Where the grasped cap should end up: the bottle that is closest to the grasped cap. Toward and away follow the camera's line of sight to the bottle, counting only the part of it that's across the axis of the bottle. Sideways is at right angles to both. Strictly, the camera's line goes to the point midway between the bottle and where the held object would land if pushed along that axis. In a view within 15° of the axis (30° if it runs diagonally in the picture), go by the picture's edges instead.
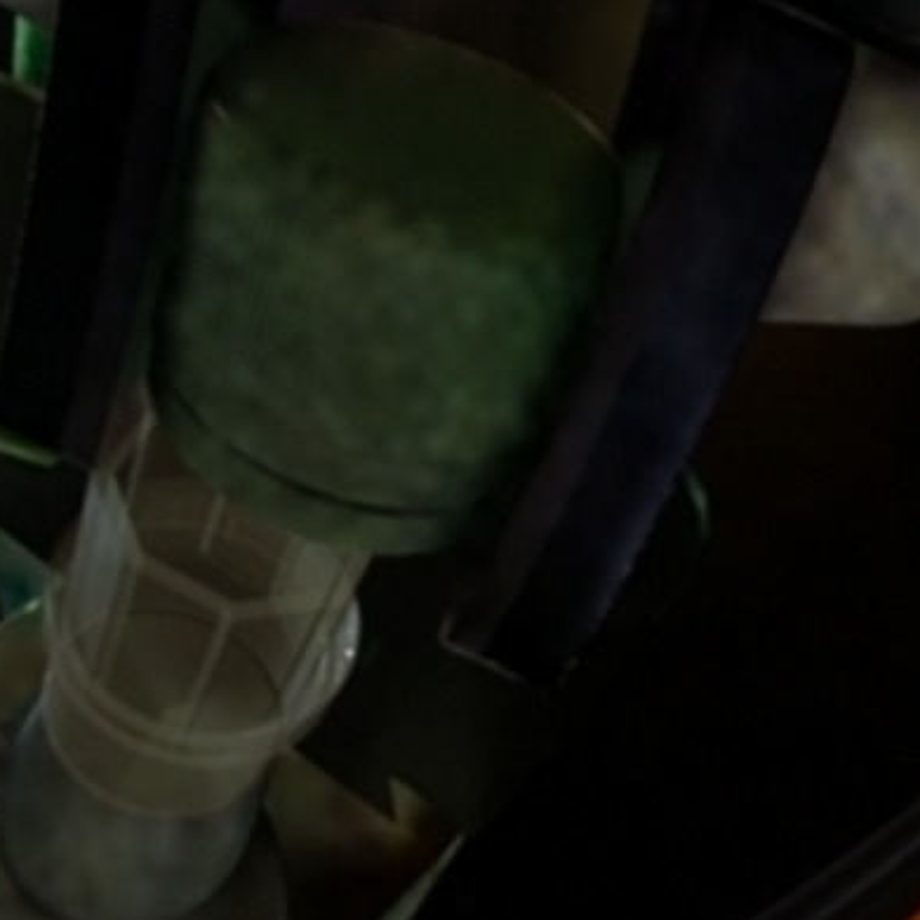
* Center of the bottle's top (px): (241, 499)
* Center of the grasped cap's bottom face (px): (338, 401)
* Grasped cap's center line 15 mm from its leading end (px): (403, 195)
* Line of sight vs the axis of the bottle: 46 degrees
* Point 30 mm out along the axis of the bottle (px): (354, 92)
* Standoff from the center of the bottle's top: 9.4 mm
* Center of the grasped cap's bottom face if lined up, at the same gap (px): (275, 393)
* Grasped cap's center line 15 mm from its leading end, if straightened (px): (403, 194)
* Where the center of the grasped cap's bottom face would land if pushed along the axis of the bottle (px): (299, 505)
